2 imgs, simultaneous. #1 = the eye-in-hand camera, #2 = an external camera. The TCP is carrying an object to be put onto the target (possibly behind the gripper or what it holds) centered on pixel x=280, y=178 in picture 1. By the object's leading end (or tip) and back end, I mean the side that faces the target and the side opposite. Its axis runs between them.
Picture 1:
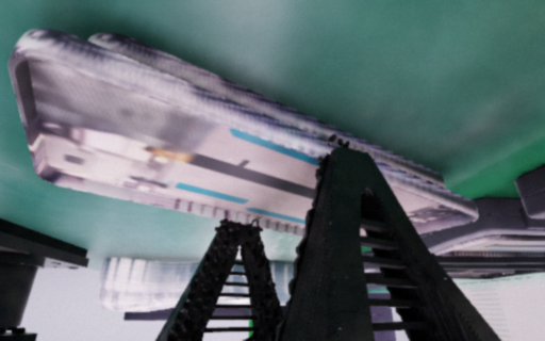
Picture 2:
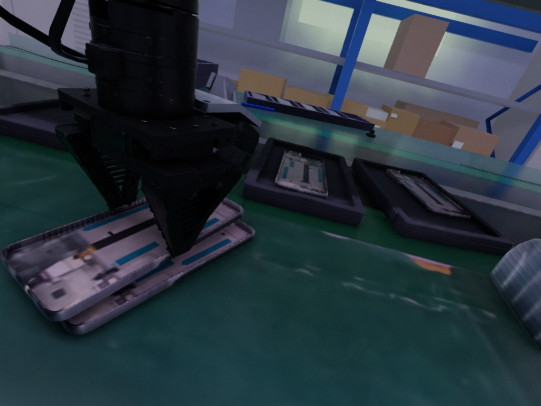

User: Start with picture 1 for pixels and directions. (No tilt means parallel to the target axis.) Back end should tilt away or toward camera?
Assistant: away
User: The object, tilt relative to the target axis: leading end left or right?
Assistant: Right
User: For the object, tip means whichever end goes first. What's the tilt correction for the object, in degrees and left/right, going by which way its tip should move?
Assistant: 3° left
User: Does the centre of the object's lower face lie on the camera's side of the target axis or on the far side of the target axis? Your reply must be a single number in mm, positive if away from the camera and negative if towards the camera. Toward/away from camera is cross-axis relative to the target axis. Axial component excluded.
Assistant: -13.0
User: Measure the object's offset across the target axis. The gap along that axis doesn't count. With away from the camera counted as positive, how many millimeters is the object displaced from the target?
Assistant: -13.0 mm
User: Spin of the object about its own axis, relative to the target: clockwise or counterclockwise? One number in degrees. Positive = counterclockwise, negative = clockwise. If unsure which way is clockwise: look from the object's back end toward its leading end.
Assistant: 3
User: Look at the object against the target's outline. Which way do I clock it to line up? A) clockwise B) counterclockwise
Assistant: A
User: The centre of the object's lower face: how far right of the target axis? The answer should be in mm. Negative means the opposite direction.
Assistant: -0.6
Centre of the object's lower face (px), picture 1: (279, 184)
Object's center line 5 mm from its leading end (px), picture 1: (278, 195)
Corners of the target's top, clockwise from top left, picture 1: (79, 38), (454, 189), (342, 221), (63, 163)
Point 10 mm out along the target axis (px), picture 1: (280, 198)
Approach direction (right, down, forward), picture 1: [-0.01, -0.91, 0.42]
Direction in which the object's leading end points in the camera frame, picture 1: [0.04, -0.89, 0.45]
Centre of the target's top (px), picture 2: (164, 242)
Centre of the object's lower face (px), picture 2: (148, 232)
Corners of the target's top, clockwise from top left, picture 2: (21, 259), (208, 199), (259, 231), (71, 333)
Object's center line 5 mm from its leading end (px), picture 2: (148, 227)
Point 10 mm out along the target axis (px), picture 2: (164, 233)
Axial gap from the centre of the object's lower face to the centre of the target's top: 8.2 mm
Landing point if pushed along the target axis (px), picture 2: (148, 240)
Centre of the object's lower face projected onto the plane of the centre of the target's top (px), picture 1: (279, 166)
